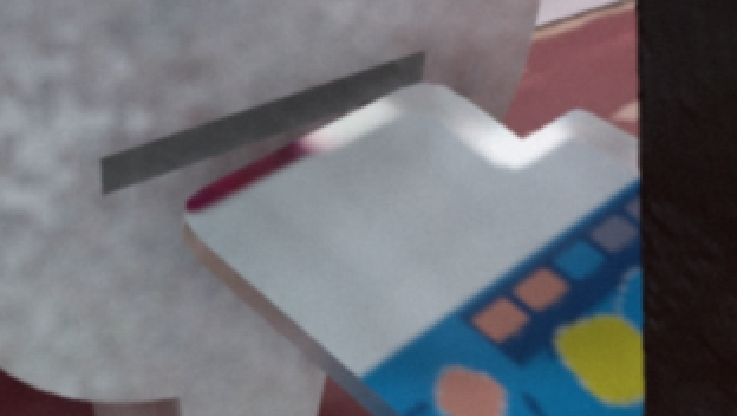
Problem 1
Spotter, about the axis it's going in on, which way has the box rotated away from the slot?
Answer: Clockwise
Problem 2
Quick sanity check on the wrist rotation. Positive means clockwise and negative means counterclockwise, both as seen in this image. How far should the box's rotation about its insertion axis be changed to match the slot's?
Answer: -2°
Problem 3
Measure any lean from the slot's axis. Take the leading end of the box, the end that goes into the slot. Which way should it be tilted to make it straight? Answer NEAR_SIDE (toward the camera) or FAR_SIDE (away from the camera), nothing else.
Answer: FAR_SIDE
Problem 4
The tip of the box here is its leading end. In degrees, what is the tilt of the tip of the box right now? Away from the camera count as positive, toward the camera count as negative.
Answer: -12°
